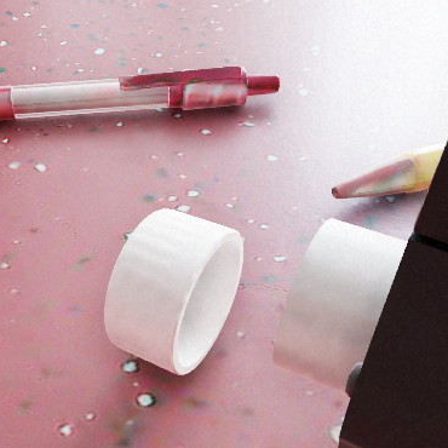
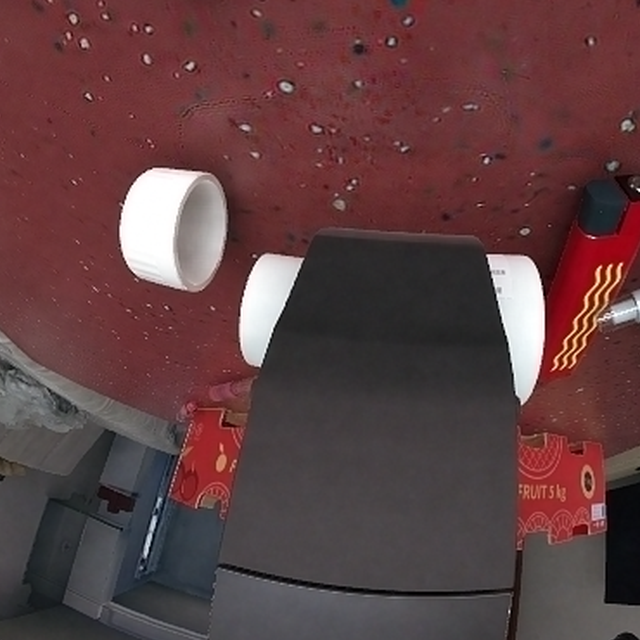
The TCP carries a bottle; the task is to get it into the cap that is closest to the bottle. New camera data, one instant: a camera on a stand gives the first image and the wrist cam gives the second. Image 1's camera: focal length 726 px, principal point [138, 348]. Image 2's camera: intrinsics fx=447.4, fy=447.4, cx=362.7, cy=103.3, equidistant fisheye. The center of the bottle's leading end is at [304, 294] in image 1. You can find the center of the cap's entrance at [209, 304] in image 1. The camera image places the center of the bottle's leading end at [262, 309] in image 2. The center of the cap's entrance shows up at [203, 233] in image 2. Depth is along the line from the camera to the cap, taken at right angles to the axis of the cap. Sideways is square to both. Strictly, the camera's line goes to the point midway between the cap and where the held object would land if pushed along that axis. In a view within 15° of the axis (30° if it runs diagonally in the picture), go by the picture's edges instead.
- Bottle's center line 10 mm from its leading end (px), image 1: [363, 314]
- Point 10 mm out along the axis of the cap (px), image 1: [256, 323]
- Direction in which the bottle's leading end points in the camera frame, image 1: [-0.86, -0.36, 0.36]
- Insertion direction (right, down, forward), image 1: [-0.86, -0.37, 0.36]
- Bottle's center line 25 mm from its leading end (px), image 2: [374, 324]
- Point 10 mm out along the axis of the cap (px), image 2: [239, 238]
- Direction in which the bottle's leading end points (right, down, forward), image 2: [-0.99, -0.05, 0.14]
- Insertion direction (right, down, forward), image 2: [-0.99, -0.05, 0.12]
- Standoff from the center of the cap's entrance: 19 mm
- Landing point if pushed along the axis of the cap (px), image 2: [186, 294]
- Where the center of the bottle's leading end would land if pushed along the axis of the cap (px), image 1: [203, 256]

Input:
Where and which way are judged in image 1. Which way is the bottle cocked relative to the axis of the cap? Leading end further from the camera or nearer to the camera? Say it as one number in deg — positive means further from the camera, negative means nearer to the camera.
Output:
0

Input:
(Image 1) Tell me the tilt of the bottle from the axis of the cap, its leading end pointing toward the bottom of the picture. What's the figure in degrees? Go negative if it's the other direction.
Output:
1

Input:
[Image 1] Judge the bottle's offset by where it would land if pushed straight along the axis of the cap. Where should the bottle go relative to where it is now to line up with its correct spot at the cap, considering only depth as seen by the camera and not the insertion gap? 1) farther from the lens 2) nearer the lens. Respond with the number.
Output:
1

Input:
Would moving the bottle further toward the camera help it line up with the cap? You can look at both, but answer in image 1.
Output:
No

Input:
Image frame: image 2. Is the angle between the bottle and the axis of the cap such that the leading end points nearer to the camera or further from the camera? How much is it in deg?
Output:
1° further
